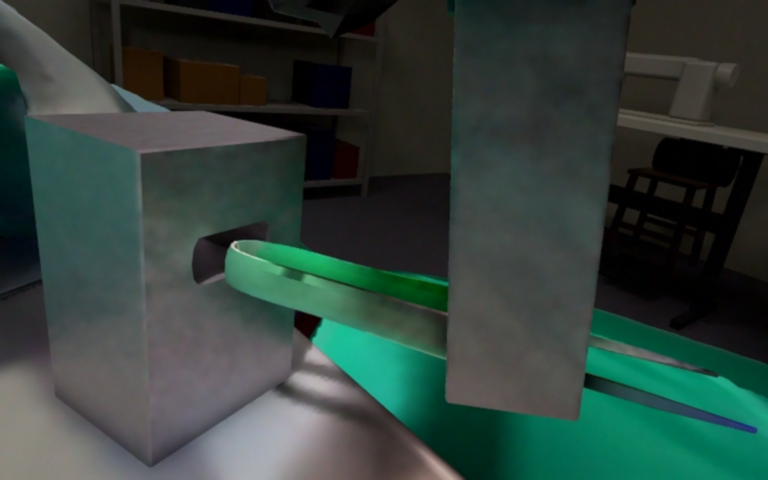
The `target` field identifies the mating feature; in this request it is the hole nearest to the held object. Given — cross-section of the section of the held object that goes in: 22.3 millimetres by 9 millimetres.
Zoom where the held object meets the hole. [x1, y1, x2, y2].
[80, 80, 480, 480]
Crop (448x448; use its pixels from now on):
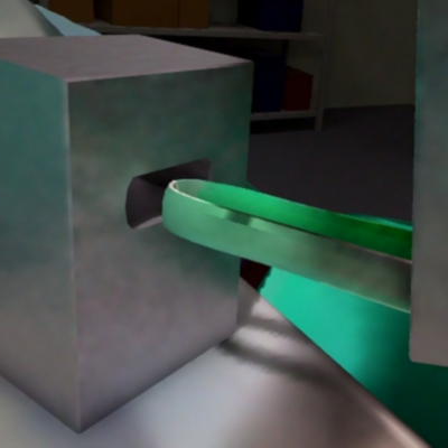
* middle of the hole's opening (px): (172, 192)
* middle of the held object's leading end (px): (167, 198)
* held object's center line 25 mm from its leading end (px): (269, 227)
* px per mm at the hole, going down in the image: 4.4
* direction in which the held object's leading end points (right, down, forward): [-0.94, -0.24, 0.24]
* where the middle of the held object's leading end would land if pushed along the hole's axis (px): (160, 195)
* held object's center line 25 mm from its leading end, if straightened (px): (253, 234)
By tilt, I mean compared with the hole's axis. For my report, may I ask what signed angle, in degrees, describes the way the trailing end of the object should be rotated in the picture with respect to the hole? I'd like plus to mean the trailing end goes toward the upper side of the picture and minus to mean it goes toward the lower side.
-6°
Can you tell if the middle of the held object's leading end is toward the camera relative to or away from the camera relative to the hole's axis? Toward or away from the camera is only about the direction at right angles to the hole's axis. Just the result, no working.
toward
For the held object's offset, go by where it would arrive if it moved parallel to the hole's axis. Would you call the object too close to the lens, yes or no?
Yes
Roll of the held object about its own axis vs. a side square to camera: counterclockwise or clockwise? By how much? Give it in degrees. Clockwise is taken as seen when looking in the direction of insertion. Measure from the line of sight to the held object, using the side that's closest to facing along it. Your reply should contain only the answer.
20° counterclockwise
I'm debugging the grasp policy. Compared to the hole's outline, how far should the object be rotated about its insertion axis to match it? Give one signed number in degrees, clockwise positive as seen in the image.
-8°
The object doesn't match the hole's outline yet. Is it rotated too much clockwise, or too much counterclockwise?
It's rotated too much clockwise.
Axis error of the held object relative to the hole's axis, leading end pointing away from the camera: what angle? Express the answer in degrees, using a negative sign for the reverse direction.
-13
